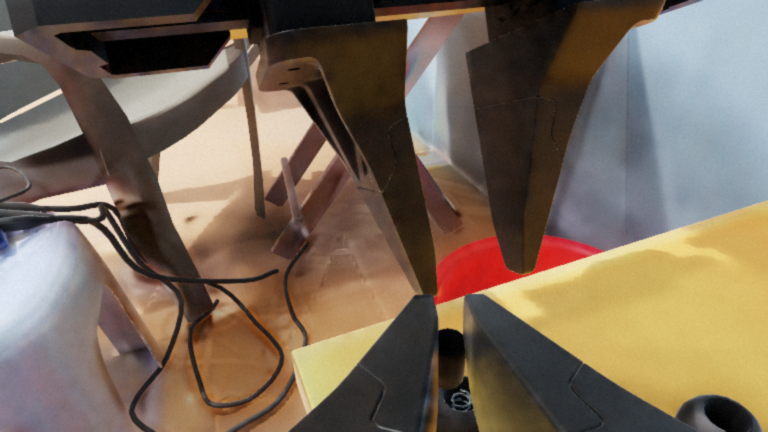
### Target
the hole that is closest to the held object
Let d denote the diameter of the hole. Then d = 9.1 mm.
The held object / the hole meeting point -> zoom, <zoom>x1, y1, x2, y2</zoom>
<zoom>370, 282, 520, 432</zoom>
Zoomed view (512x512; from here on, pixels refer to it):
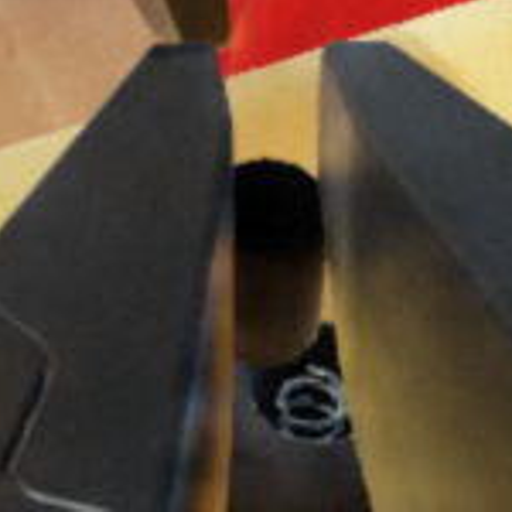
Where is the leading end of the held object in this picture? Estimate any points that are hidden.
(261, 318)
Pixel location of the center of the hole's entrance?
(314, 382)
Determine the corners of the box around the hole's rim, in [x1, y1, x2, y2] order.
[248, 329, 380, 439]
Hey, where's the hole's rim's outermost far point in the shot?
(316, 329)
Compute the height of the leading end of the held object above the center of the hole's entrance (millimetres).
7.9
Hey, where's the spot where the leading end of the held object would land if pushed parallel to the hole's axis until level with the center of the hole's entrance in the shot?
(258, 397)
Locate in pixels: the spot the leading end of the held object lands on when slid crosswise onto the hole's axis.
(319, 303)
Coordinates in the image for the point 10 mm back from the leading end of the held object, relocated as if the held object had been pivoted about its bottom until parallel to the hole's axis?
(265, 210)
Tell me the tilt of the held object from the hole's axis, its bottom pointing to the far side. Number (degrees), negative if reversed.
+9
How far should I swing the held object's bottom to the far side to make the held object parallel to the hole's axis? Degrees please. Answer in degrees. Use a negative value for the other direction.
-9
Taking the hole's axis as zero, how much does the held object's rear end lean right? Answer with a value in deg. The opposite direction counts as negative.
+1
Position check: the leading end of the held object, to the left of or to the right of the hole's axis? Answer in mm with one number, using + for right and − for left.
-3.7
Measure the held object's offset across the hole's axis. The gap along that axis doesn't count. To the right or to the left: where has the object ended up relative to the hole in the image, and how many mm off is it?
To the left, 3.7 mm
